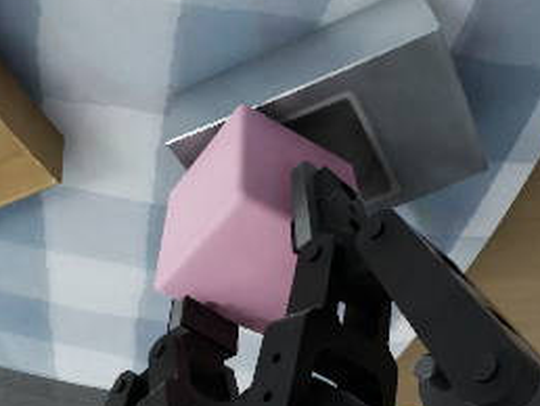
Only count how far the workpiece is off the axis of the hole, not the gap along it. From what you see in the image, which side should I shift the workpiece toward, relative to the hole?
The right
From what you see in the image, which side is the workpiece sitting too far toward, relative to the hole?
The left
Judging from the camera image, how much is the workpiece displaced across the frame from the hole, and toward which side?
18.1 mm toward the left
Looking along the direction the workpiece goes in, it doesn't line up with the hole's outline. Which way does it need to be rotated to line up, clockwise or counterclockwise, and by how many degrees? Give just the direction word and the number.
clockwise 28
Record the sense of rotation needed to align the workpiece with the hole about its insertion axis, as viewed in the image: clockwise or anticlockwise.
clockwise
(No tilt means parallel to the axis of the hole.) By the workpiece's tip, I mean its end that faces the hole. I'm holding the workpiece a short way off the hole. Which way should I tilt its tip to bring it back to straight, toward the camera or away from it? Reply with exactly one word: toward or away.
toward
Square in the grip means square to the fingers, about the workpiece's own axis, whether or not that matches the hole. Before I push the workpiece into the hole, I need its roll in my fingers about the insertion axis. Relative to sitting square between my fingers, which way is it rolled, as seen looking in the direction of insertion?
Counterclockwise
